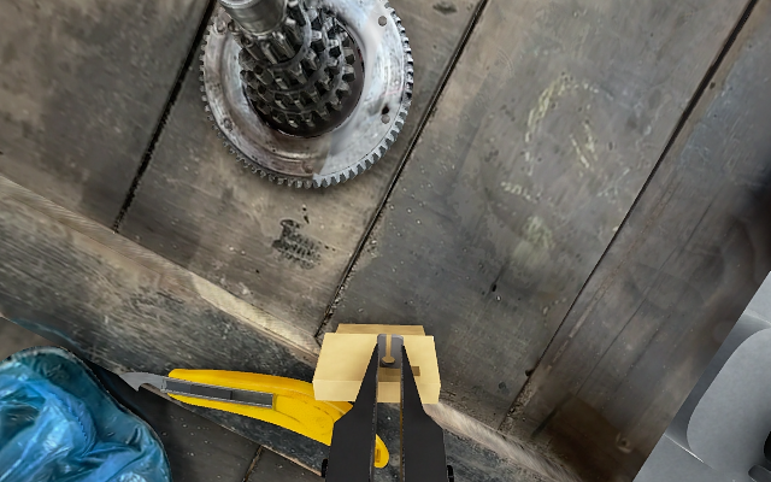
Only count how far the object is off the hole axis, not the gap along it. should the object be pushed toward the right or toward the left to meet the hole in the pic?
toward the right
